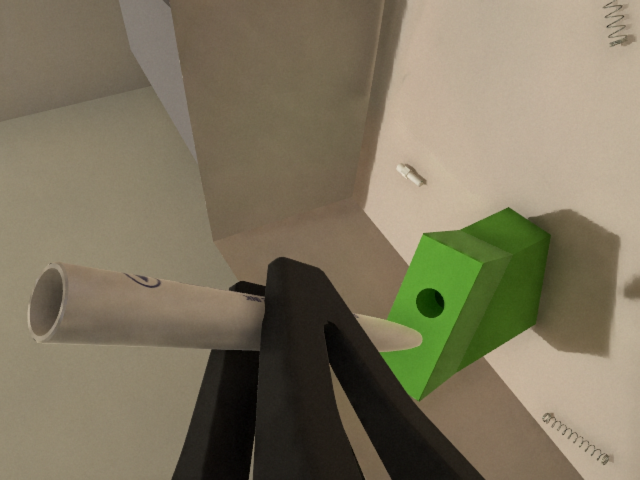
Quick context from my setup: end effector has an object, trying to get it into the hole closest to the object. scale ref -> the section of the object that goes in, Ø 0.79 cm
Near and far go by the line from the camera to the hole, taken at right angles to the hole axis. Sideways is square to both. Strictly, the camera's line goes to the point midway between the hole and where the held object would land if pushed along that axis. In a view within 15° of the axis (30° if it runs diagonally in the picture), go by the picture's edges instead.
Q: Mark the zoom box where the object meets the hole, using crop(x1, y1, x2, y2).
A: crop(360, 260, 490, 390)
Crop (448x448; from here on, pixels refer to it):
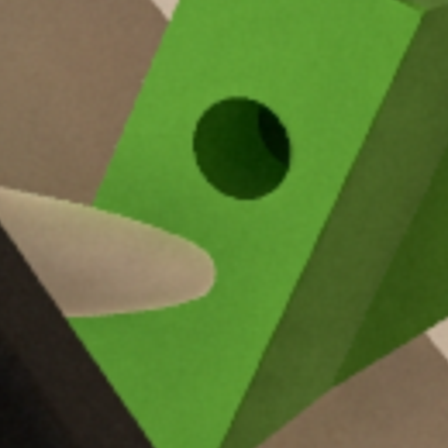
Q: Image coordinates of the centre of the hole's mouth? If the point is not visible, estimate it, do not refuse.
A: (241, 148)
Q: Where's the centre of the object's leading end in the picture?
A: (192, 272)
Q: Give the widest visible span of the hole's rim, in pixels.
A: 106 px
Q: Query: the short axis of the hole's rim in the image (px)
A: 94 px
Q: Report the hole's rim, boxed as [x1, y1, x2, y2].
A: [193, 97, 291, 199]
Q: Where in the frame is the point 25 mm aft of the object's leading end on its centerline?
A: (45, 257)
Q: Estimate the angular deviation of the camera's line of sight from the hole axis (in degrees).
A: 25 degrees
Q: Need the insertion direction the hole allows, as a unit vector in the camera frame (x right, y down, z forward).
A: [0.58, -0.05, 0.81]
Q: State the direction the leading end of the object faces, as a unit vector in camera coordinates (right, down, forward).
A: [0.60, 0.21, 0.77]
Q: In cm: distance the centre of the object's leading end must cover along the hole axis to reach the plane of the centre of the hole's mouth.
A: 1.31 cm
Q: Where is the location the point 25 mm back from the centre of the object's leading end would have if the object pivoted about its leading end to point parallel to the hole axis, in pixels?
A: (52, 344)
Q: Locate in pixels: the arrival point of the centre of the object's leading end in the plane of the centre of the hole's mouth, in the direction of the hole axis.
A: (251, 241)
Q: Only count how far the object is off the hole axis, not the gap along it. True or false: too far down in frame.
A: True
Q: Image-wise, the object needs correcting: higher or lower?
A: Higher
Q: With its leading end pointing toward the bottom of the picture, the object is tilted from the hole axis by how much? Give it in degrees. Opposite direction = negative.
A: 14
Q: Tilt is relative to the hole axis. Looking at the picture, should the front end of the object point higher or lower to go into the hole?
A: higher
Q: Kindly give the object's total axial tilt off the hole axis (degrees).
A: 15 degrees
